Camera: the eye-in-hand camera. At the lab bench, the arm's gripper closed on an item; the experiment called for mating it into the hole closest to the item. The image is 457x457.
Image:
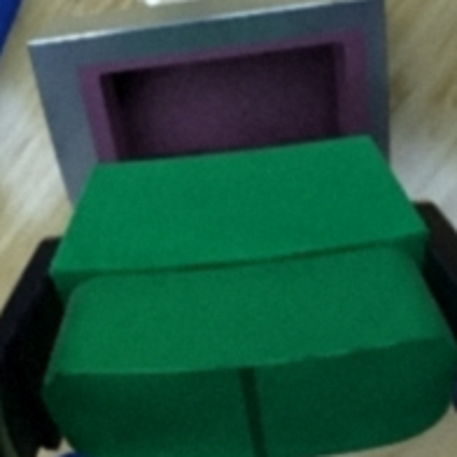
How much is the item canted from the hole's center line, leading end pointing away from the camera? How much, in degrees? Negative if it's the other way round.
1
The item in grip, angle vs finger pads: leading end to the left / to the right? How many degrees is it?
0 deg
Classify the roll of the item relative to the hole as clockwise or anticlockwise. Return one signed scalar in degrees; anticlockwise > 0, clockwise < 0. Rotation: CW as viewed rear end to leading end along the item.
-1
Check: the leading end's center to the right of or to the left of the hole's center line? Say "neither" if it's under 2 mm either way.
neither
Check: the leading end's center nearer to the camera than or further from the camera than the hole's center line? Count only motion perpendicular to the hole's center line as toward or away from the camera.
further
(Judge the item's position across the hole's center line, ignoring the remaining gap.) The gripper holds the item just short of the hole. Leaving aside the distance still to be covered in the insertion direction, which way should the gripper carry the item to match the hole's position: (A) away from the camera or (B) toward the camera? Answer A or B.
B
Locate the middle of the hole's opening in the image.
(228, 115)
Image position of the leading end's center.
(238, 211)
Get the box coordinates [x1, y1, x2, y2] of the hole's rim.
[97, 40, 350, 181]
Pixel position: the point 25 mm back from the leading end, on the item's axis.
(243, 280)
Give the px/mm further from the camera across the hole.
3.5
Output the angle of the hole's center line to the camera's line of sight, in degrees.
24
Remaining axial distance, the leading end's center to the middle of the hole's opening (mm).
24.7 mm
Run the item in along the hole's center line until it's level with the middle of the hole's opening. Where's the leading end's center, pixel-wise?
(233, 160)
